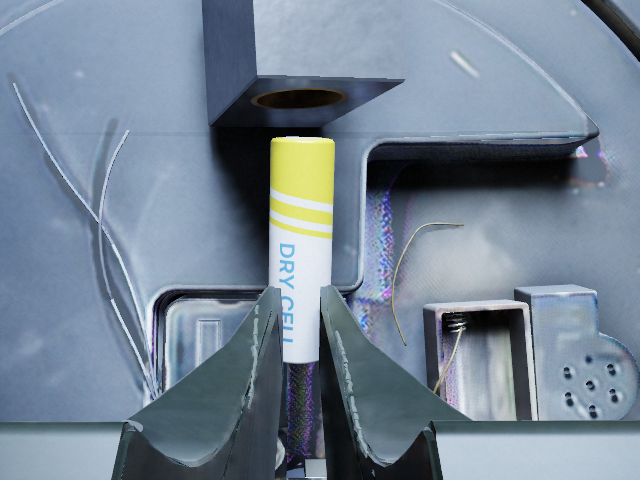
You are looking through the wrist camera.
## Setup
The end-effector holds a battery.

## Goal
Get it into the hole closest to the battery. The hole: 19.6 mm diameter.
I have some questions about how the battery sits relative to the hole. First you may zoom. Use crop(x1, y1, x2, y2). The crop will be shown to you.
crop(120, 0, 460, 340)
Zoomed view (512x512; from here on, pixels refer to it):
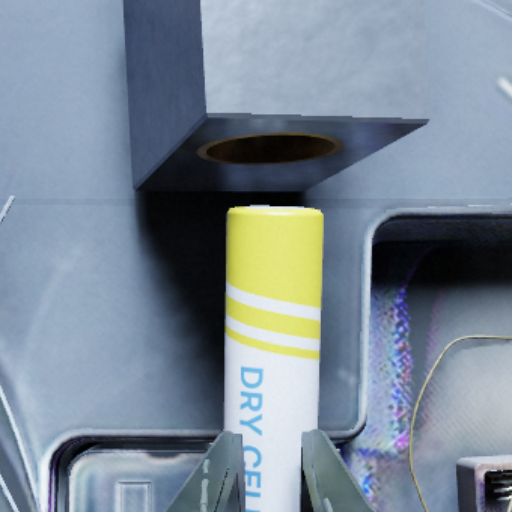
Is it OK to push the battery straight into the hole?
No. Tilt the battery's tail end 4.4° to the right and 10.9° nearer to the camera, pivoting on its leading end. Shift the battery 8.3 mm further from the camera. Then guide it straight in.
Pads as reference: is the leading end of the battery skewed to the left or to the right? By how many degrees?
1.4° right
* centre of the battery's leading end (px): (275, 207)
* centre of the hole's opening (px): (270, 149)
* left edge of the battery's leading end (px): (226, 205)
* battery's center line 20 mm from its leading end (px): (272, 343)
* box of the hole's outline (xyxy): [206, 134, 335, 163]
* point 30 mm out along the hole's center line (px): (281, 346)
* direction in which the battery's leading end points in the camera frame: [0.03, -0.99, -0.17]
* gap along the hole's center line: 10.1 mm
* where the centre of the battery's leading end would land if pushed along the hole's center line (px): (271, 137)
